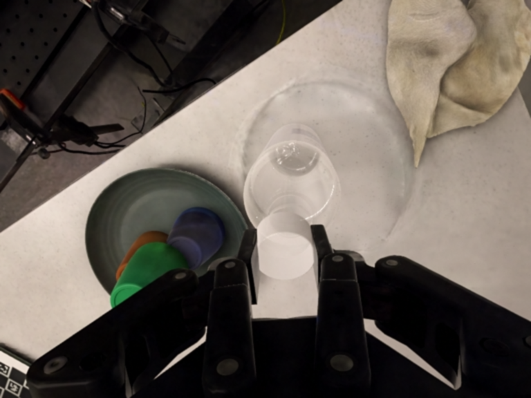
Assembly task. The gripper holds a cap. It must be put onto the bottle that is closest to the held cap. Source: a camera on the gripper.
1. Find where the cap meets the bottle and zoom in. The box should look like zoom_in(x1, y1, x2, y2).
zoom_in(240, 170, 360, 290)
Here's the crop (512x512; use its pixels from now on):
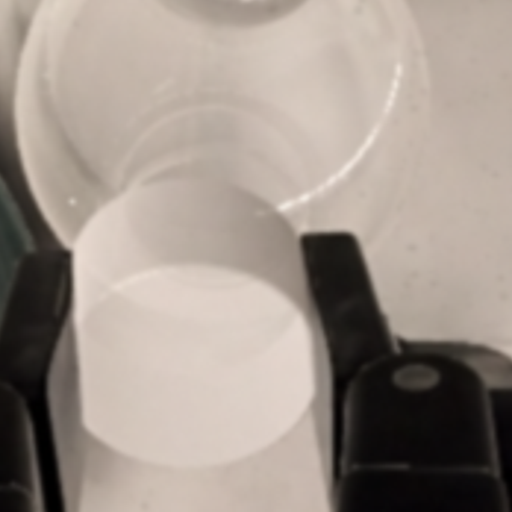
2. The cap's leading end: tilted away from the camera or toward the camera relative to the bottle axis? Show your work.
If it were straight, the cap would be seen about 23° from end-on
It's seen about 36° from end-on
Its tail end leans 36 - 23 = 13° away from the camera, so its leading end points toward the camera
So: Toward
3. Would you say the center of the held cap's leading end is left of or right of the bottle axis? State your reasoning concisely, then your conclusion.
Leading end at (187, 280), bottle at (213, 206)
Gap along the axis ≈ 26.9 mm
Pushed straight on, it lands at (195, 205)
Its miss has a component of 18.3 px left
Scale that way ≈ 7.12 px/mm
Offset = 18.3 / 7.12 = 2.6 mm
So: Left
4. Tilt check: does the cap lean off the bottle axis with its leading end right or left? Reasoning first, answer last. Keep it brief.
Leading end at (187, 280)
10 mm back along its center line: (189, 330)
If it were straight, that would be at (183, 314)
The difference has a component of 7.4 px right
At about 8.59 px/mm, that's 7.4 / 8.59 = 0.9 mm
Its tail end leans asin(0.9 / 10) = 5° that way, so its leading end points left
So: Left
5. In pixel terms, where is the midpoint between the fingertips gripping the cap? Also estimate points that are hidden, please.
(189, 313)
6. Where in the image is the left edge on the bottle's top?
(96, 195)
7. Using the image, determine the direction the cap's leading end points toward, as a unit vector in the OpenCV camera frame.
[0.02, -0.49, 0.87]
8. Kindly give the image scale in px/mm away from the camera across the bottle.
6.7
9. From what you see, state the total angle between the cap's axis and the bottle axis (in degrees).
13°
